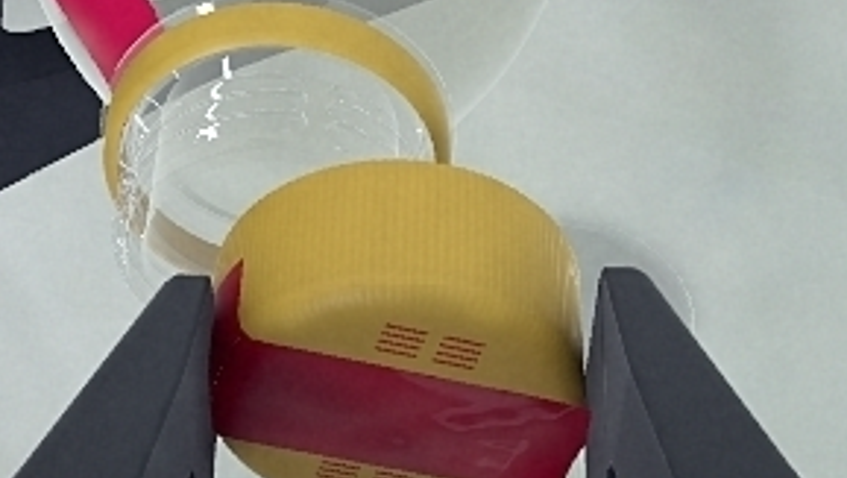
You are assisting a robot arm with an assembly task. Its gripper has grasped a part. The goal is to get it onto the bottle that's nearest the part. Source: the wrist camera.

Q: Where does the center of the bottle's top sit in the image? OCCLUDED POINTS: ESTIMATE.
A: (272, 263)
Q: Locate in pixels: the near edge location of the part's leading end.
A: (407, 159)
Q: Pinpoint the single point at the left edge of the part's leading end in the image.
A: (214, 281)
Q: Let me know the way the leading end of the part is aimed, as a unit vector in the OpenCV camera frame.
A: [0.00, -0.73, 0.69]
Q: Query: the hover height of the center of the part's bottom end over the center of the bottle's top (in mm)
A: 4.7 mm
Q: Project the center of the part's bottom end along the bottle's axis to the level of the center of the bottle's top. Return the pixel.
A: (397, 250)
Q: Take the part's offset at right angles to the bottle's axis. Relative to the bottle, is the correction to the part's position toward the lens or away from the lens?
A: Away from the lens
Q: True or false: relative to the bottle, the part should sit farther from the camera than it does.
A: True
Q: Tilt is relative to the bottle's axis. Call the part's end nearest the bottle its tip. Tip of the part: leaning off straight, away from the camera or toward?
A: Toward
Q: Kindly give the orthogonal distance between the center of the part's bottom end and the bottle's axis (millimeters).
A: 10.6 mm
